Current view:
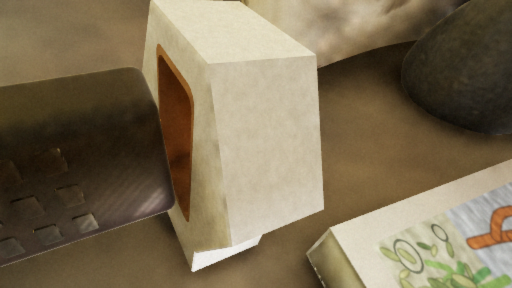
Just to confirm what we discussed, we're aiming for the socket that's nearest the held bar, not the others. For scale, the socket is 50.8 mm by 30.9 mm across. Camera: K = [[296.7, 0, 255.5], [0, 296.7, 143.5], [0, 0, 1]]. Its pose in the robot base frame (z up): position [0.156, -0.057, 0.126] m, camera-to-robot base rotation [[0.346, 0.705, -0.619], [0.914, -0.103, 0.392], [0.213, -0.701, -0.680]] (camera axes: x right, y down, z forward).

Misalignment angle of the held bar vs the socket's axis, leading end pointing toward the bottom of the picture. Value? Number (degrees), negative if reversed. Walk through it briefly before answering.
Leading end at (161, 140)
30 mm back along its center line: (59, 166)
If it were straight, that would be at (55, 161)
The difference has a component of 5.3 px toward the bottom of the picture
At about 3.43 px/mm, that's 5.3 / 3.43 = 1.5 mm
Its back end leans asin(1.5 / 30) = 3° that way, so its leading end points toward the top of the picture
=> -3
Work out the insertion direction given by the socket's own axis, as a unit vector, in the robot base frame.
[-0.14, 0.99, 0.00]
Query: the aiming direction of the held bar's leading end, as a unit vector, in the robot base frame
[-0.10, 0.99, 0.12]
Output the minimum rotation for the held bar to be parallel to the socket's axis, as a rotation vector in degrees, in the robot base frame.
[-7, -1, 3]
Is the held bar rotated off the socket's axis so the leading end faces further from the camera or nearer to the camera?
Nearer
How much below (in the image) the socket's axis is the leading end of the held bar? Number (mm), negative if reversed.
-0.4
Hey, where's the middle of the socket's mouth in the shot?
(173, 139)
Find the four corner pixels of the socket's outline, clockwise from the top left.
(157, 49), (192, 99), (187, 219), (162, 163)
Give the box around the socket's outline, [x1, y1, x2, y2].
[157, 49, 192, 219]
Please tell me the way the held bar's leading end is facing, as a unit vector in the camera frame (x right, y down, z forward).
[0.90, -0.26, 0.36]
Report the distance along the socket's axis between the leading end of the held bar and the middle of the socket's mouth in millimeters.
4.1 mm
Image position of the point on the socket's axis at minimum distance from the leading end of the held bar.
(161, 141)
